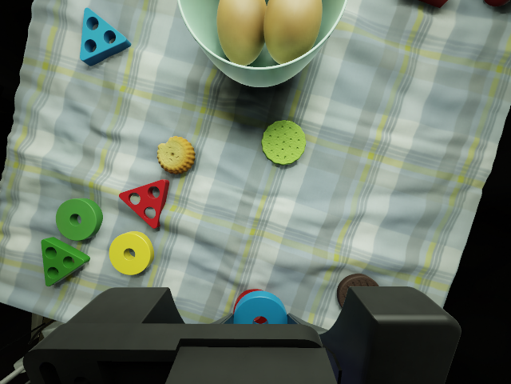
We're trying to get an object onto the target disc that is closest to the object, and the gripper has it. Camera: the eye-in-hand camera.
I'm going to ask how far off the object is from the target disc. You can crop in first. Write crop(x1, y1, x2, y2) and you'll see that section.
crop(190, 214, 360, 384)
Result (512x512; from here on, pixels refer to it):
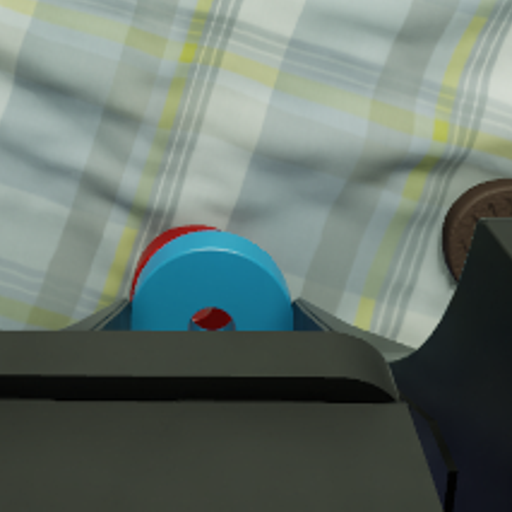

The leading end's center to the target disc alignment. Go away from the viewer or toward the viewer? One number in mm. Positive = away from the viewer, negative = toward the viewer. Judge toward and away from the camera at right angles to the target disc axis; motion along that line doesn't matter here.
22.4

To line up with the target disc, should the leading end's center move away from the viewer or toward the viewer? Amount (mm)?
22.4 mm away

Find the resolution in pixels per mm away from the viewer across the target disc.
2.8

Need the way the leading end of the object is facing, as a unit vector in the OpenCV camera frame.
[0.02, -0.03, 1.00]

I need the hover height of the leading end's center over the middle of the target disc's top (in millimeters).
29.4

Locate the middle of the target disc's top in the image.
[194, 301]

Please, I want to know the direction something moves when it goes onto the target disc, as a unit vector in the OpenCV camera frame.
[0.04, -0.04, 1.00]

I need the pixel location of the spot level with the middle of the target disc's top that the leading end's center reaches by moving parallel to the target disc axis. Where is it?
[212, 239]

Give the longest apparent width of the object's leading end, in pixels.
159

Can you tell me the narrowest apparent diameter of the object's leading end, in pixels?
155

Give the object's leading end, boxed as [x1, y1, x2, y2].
[132, 229, 290, 384]

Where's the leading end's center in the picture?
[211, 307]

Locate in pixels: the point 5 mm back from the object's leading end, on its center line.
[211, 322]

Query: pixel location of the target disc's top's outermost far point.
[192, 365]

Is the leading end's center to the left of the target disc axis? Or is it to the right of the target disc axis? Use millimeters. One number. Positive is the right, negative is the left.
5.3

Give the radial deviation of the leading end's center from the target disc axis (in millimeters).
23.0
